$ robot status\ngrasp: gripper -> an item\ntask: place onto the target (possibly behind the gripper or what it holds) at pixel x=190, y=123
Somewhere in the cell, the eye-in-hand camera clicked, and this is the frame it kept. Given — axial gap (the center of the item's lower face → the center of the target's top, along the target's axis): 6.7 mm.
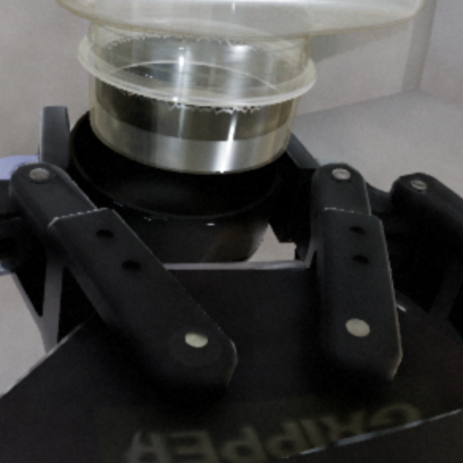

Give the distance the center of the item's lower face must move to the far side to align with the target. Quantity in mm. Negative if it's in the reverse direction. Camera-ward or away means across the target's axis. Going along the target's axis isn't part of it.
-0.2
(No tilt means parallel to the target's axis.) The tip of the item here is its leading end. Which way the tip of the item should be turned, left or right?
It should be turned to the left.
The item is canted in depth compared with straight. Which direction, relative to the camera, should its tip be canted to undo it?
Away from the camera
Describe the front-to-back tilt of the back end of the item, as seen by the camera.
Leaning away from the camera
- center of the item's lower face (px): (177, 146)
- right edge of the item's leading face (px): (284, 163)
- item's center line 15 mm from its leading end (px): (168, 194)
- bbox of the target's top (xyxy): [89, 85, 287, 175]
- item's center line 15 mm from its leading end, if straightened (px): (170, 198)
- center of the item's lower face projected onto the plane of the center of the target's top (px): (179, 122)
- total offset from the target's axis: 2.5 mm
